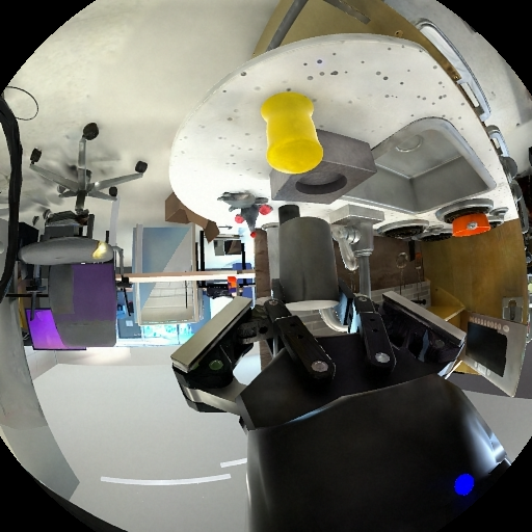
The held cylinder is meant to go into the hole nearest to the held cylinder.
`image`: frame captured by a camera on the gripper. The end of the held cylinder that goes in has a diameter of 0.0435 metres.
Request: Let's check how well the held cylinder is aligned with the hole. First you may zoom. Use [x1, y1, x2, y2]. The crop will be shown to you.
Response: [220, 110, 460, 350]
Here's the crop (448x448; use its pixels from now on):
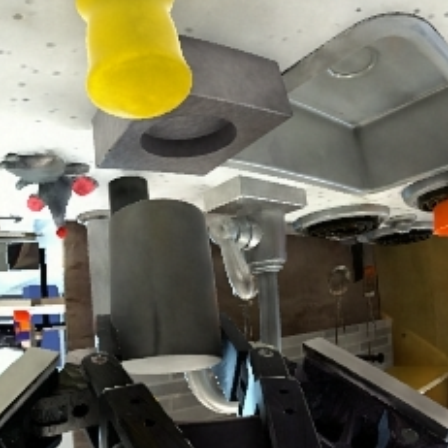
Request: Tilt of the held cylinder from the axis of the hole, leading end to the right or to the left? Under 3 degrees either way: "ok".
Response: ok
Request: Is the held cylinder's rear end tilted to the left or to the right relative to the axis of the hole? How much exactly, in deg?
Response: Right, 1 degree
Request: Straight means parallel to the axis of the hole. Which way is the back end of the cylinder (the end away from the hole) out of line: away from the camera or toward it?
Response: Toward it
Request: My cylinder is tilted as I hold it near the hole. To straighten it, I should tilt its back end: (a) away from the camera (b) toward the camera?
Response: a
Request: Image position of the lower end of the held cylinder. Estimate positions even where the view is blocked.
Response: (156, 224)
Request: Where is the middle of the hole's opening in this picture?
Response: (188, 138)
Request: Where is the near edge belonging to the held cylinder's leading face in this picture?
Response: (150, 198)
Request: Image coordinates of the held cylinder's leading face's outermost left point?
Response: (108, 230)
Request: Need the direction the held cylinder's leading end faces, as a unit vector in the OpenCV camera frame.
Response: [-0.01, -0.94, 0.35]
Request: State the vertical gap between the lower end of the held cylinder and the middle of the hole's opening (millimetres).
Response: 39.8 mm
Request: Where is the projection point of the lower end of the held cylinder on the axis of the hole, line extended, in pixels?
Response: (200, 220)
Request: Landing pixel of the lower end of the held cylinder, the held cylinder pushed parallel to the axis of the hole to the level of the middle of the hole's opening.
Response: (147, 142)
